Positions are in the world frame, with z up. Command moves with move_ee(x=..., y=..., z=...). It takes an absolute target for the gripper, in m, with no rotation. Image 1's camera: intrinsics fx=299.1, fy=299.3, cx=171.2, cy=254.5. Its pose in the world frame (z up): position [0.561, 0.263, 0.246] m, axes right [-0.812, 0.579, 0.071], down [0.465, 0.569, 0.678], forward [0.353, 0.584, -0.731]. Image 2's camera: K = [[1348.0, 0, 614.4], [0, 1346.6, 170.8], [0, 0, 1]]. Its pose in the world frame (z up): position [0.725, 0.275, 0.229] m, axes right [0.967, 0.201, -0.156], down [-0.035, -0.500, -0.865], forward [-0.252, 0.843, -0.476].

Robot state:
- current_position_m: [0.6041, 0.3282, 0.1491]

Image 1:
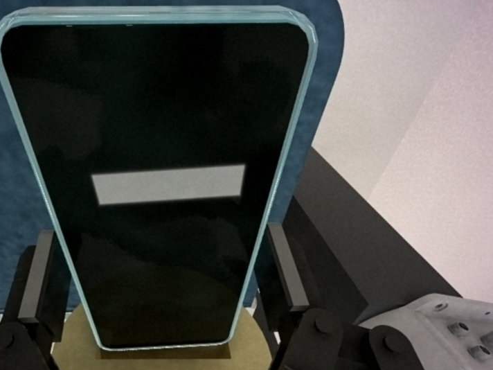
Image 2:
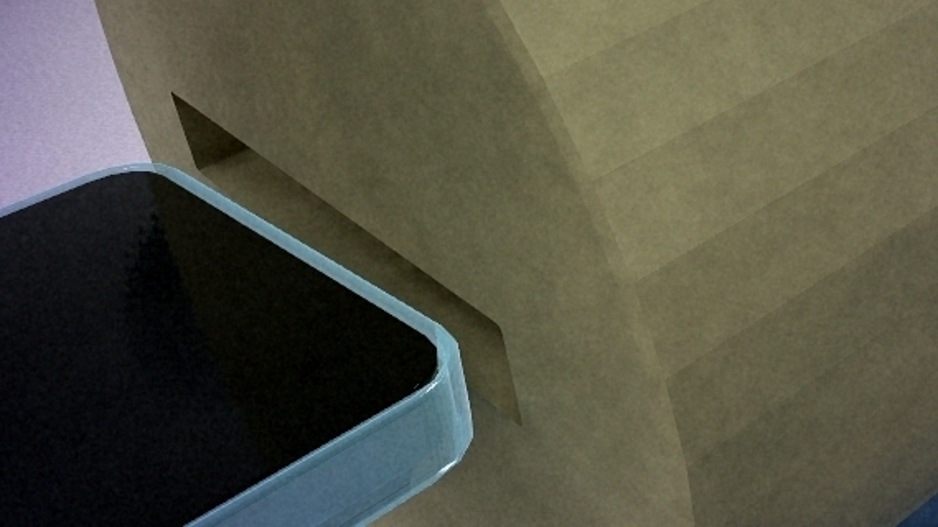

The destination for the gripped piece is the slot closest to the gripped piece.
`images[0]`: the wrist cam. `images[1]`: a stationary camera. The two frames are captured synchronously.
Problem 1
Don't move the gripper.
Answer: move_ee(x=0.6041, y=0.3282, z=0.1491)

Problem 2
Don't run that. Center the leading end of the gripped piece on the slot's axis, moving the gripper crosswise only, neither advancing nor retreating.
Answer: move_ee(x=0.6048, y=0.3277, z=0.1532)
